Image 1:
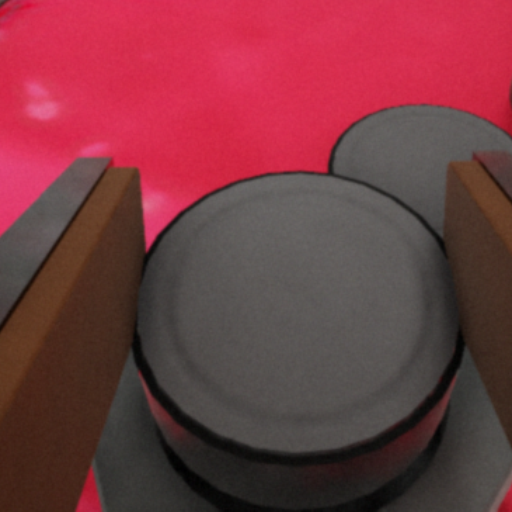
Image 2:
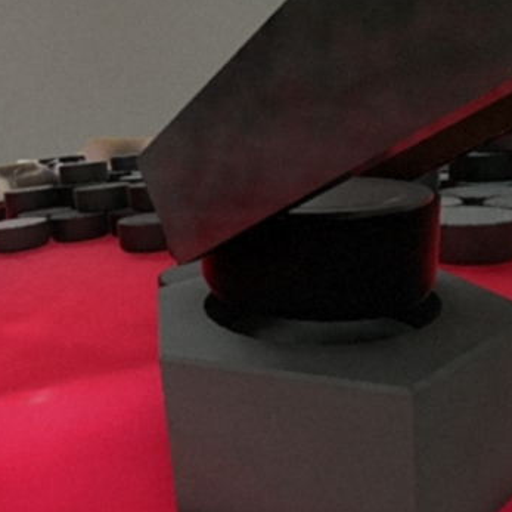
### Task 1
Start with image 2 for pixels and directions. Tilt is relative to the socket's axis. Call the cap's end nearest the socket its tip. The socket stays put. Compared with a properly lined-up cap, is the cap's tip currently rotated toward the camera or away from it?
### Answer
The tip is rotated 2.0° away from the camera.
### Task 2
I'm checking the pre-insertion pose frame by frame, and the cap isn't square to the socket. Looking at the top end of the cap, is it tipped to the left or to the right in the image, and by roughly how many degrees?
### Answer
To the right, about 2.9°
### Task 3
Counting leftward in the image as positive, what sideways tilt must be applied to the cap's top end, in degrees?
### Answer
2.9°
